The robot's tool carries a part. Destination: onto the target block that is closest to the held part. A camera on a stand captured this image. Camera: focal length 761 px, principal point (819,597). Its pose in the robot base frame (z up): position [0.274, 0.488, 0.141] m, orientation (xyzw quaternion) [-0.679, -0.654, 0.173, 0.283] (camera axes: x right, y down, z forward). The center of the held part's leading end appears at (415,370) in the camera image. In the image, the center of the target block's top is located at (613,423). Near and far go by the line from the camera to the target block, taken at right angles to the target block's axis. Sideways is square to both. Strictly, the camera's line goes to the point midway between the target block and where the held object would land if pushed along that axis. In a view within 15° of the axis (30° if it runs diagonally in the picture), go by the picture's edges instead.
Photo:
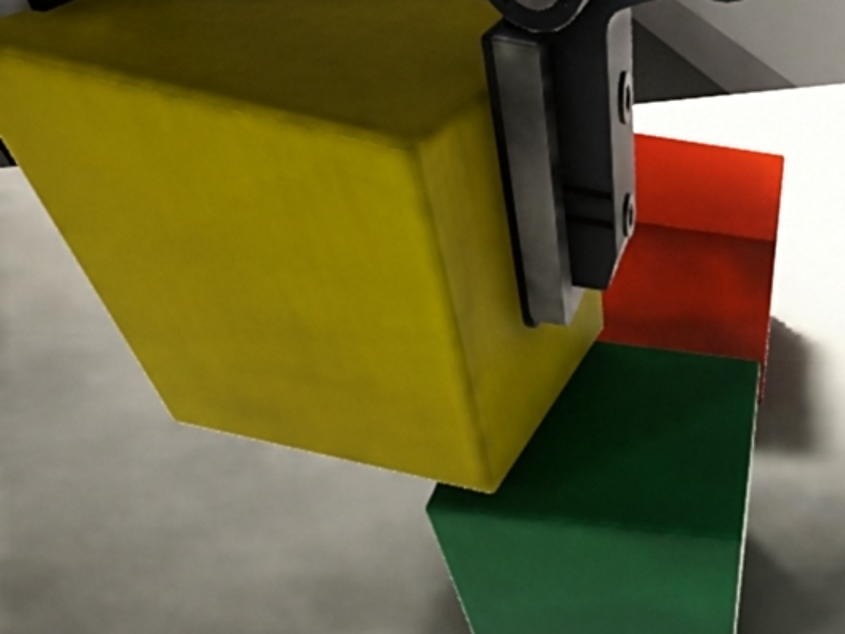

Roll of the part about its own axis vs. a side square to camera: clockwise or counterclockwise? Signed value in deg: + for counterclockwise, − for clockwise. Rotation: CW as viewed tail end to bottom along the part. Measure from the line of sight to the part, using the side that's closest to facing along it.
-35.7
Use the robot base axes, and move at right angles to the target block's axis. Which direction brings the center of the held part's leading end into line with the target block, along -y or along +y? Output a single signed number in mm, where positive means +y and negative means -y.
33.2
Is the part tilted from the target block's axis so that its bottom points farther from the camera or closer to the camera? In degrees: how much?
0.8° closer
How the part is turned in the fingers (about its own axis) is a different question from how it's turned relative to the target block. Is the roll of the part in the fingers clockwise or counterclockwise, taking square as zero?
clockwise
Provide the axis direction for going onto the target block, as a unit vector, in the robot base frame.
[0.00, 0.00, -1.00]
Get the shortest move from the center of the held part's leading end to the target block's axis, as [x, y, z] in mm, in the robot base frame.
[6.8, 33.2, 0.0]
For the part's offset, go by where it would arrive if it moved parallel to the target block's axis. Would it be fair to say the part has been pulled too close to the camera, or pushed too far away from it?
pushed
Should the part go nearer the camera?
Yes
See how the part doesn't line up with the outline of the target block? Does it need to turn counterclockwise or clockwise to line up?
counterclockwise
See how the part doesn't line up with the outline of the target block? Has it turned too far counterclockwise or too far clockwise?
clockwise
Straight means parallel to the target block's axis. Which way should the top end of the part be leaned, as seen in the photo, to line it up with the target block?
Left
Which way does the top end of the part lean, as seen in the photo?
Right
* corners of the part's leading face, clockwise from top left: (171,424), (353,269), (605,328), (494,497)
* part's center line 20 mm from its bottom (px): (382,257)
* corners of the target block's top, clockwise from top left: (506,326), (762,358), (743,541), (420,509)
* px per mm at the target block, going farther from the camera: 3.8
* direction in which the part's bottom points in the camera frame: [-0.16, 0.63, 0.76]
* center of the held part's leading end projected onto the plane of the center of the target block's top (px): (421,388)
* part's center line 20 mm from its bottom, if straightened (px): (378,258)
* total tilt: 1.8°
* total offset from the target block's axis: 33.9 mm
